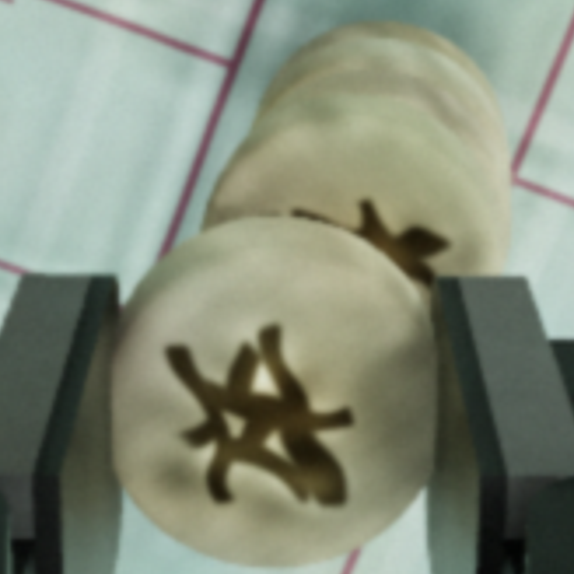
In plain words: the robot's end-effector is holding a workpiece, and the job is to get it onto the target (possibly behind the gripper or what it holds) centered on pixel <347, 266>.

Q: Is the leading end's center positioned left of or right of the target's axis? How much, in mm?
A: Left, 3.7 mm
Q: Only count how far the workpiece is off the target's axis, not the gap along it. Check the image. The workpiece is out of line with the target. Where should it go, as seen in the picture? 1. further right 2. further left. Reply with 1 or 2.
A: 1
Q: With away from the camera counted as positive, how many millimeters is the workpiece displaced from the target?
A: 4.2 mm
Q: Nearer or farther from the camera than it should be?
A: farther
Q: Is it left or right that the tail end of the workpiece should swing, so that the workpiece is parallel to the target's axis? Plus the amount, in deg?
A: Left, 5.5°
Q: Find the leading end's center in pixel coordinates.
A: [275, 365]
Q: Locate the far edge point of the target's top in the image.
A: [314, 404]
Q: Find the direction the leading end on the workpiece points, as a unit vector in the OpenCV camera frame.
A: [-0.04, -0.30, 0.95]
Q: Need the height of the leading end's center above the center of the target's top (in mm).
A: 13.9 mm
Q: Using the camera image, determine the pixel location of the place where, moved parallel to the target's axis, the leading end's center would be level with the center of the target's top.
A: [291, 302]
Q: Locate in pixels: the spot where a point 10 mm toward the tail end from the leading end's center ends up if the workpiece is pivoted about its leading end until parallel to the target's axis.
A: [261, 417]
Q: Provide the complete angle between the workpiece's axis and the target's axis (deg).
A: 5.5°
